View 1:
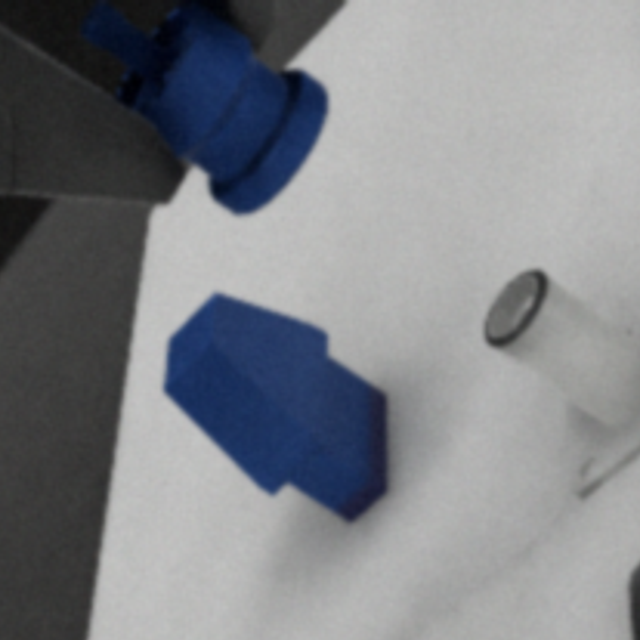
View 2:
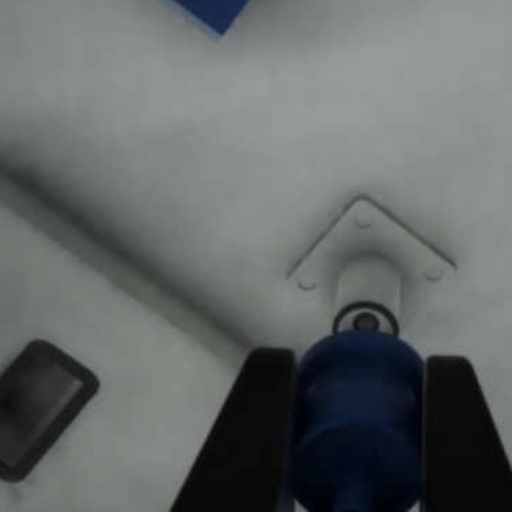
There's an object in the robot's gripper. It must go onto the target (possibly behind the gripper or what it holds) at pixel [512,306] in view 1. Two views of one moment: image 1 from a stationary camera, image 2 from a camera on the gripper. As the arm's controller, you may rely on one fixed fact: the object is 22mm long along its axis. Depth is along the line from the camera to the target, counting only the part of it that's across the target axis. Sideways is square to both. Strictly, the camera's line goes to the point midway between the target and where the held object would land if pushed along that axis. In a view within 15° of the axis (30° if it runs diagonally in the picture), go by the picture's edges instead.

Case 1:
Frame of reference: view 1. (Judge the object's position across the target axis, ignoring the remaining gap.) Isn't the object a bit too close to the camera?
No

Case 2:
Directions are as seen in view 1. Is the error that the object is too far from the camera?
Yes

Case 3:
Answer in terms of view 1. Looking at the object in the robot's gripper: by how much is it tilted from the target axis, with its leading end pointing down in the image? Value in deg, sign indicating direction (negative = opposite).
0.5

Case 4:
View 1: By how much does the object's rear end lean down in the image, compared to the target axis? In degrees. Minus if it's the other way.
-0.5

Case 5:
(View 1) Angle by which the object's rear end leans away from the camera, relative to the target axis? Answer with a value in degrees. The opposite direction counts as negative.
-0.8
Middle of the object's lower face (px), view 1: (281, 152)
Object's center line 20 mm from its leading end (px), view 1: (110, 29)
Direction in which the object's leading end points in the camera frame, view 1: [0.79, 0.47, 0.40]
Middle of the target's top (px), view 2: (365, 332)
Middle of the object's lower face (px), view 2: (362, 386)
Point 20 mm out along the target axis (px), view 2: (357, 421)
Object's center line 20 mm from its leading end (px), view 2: (353, 508)
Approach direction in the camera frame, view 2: [0.06, -0.40, 0.92]
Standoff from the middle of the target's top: 25 mm
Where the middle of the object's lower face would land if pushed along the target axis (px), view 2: (371, 279)
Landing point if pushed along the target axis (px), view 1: (481, 292)
